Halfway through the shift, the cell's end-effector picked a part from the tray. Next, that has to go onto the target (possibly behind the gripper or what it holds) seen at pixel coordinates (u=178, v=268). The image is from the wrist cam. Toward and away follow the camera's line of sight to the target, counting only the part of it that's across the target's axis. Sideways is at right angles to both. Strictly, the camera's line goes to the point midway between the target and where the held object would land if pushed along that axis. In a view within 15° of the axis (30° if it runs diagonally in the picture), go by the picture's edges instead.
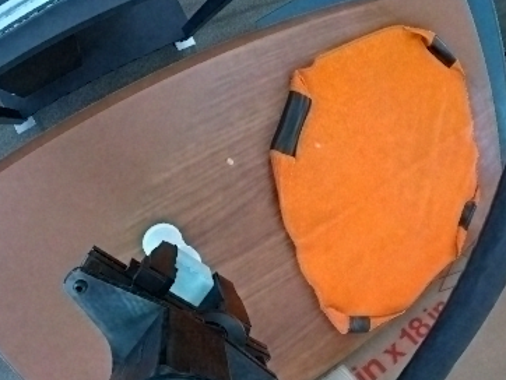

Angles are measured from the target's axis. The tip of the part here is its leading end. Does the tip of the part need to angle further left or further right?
Further left
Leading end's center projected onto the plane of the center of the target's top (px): (177, 268)
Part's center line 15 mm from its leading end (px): (181, 283)
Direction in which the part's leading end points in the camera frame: [-0.01, -0.22, 0.98]
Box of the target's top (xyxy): [153, 245, 201, 290]

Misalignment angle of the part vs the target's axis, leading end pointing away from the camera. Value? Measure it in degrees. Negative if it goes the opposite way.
8

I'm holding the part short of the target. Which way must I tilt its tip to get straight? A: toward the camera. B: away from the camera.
A
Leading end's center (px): (180, 273)
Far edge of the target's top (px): (189, 287)
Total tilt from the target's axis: 13°
